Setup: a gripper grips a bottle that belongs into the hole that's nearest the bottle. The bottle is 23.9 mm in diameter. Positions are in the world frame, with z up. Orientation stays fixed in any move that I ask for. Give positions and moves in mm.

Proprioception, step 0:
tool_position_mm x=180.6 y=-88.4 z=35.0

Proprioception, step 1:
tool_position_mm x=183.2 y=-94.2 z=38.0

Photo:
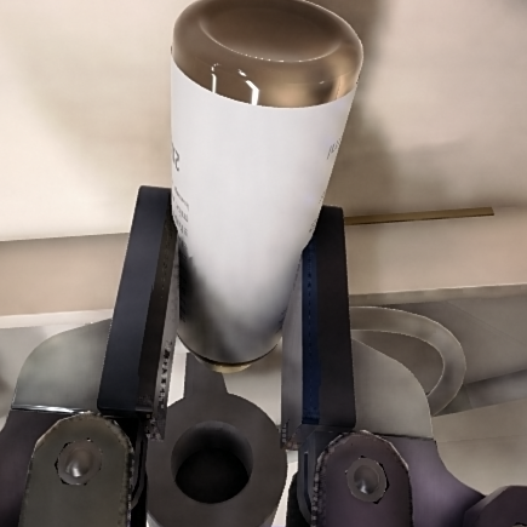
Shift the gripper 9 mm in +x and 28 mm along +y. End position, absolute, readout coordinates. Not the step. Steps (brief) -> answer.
Now at x=183.2 y=-94.2 z=38.0
Move by x=9.0 y=28.0 z=0.0
x: 183.2 + 9.0 = 192.2
y: -94.2 + 28.0 = -66.2
z: 38.0 + 0.0 = 38.0
=> x=192.2 y=-66.2 z=38.0
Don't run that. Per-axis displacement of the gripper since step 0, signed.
x=2.6 y=-5.8 z=3.0
